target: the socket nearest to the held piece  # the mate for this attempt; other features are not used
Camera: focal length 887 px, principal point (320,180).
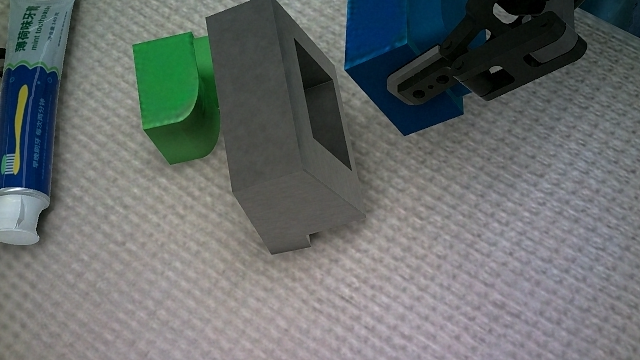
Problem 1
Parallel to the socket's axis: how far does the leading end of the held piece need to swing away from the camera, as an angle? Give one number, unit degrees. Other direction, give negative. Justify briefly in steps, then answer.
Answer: If it were straight, the held piece would be seen about 79° from end-on
It's seen about 68° from end-on
Its rear end leans 79 - 68 = 11° nearer to the camera, so its leading end points further from the camera
Final answer: -11
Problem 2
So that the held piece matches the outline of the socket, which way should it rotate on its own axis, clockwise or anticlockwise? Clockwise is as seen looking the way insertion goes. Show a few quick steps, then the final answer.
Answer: Across its leading end, its midline runs from (345,28) to (403,96)
Matched to the socket, that would run from (347,44) to (402,80)
So it's rolled about 20° clockwise
Final answer: anticlockwise
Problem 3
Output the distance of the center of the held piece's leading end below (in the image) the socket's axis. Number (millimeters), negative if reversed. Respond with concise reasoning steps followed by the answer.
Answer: Leading end at (376,63), socket at (323,106)
Gap along the axis ≈ 41.6 mm
Pushed straight in, it lands at (309,86)
Its miss has a component of 23.5 px toward the top of the picture
Scale that way ≈ 1.7 px/mm
Offset = 23.5 / 1.7 = 13.8 mm
Final answer: -13.8
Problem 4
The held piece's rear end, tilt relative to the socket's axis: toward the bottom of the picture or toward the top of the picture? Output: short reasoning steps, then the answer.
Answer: Leading end at (376,63)
30 mm back along its center line: (422,44)
If it were straight, that would be at (426,46)
The difference has a component of 3.2 px toward the top of the picture
At about 1.81 px/mm, that's 3.2 / 1.81 = 1.8 mm
Its rear end leans asin(1.8 / 30) = 3° that way, so its leading end points toward the bottom of the picture
Final answer: up
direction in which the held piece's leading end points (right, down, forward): [-0.83, 0.30, 0.47]
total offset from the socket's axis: 21.7 mm
